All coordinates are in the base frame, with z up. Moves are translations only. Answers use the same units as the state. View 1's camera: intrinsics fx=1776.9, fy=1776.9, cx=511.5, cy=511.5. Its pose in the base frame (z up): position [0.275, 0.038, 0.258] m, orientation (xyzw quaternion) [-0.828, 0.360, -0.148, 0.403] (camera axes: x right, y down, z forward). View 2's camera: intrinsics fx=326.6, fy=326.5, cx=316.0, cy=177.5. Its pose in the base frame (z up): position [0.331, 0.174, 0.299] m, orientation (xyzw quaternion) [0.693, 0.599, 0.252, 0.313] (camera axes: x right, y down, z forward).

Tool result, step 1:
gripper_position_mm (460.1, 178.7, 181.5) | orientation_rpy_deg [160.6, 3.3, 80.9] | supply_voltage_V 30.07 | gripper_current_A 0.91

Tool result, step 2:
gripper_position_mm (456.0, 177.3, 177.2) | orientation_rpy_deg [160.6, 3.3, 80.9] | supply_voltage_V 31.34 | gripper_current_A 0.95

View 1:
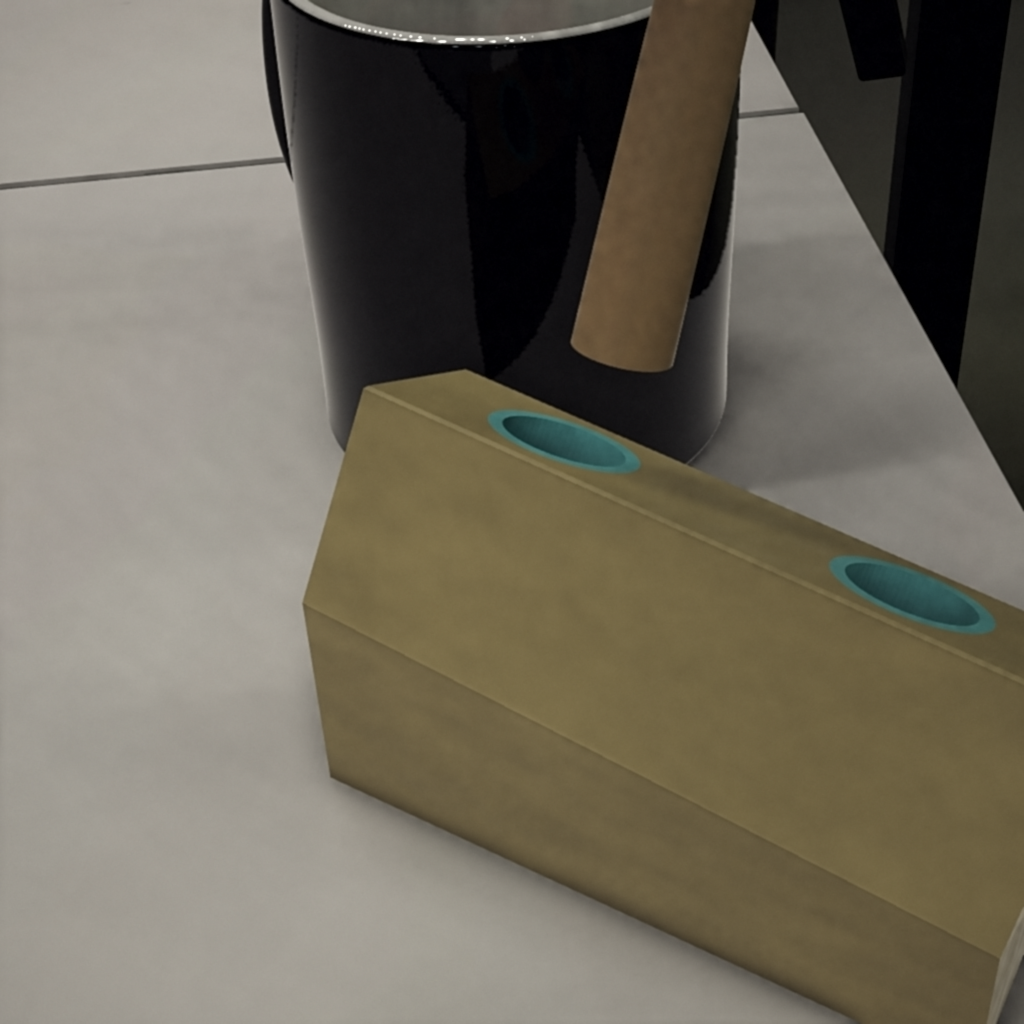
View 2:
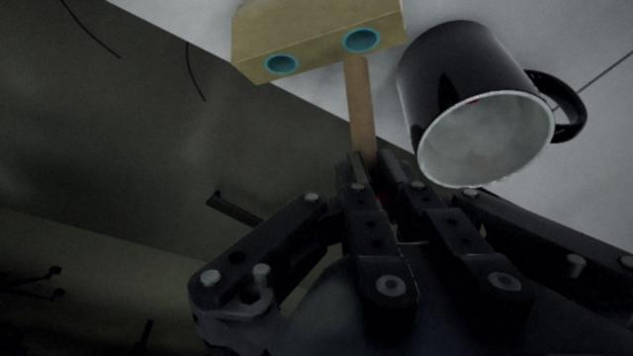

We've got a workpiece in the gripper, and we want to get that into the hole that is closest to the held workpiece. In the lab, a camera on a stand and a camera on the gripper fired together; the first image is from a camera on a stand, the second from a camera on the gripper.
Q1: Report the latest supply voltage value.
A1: 31.34 V

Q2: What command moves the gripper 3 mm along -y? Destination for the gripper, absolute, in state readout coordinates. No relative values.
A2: (456.0, 174.3, 177.2)

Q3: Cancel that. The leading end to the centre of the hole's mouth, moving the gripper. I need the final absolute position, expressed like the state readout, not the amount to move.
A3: (448.5, 181.9, 163.6)
